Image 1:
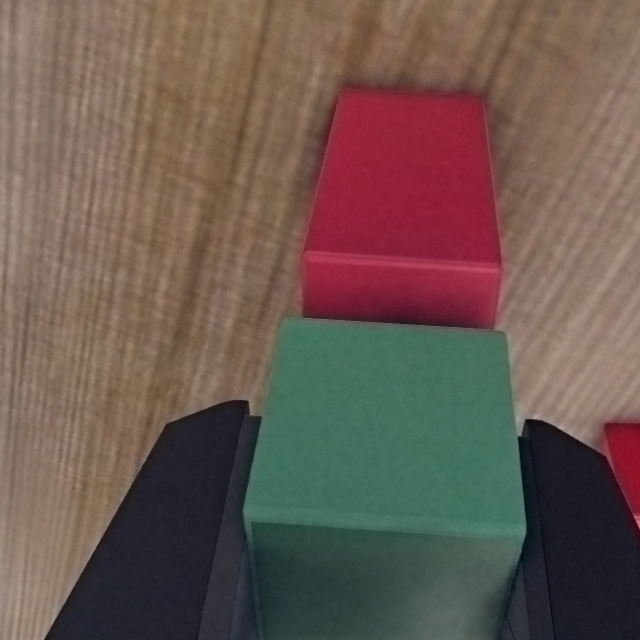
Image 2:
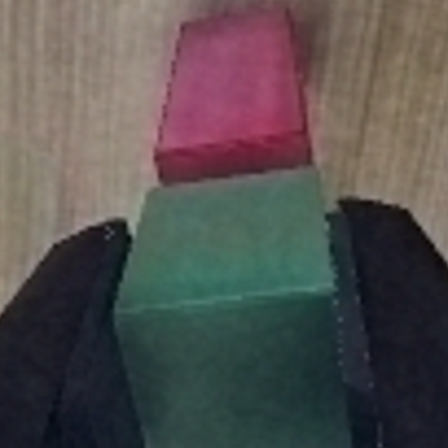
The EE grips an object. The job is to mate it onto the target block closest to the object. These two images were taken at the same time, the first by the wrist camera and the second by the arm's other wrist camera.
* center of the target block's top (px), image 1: x=396, y=339
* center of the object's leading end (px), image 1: x=389, y=395
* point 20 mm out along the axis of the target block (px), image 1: x=391, y=438
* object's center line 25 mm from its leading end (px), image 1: x=380, y=559
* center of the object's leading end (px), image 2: x=245, y=247
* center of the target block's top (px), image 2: x=243, y=210
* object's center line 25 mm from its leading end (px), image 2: x=241, y=361
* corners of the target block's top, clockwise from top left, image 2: x=150, y=156, x=310, y=133, x=329, y=259, x=181, y=280
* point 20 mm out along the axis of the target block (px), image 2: x=242, y=291
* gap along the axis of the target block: 11.1 mm
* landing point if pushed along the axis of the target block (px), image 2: x=245, y=206
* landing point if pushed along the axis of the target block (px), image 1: x=392, y=344

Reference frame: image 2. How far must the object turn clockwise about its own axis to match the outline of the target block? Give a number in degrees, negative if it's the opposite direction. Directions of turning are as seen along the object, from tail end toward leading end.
0

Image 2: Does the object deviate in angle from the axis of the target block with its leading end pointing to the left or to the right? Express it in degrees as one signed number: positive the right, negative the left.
1

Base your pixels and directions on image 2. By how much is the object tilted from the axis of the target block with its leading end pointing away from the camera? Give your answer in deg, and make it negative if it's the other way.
5

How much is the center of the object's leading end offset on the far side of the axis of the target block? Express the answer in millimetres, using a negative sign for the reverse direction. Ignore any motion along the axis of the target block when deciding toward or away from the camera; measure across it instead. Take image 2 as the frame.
-1.0

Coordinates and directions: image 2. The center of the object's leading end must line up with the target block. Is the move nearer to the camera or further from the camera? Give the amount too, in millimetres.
further, 1.0 mm
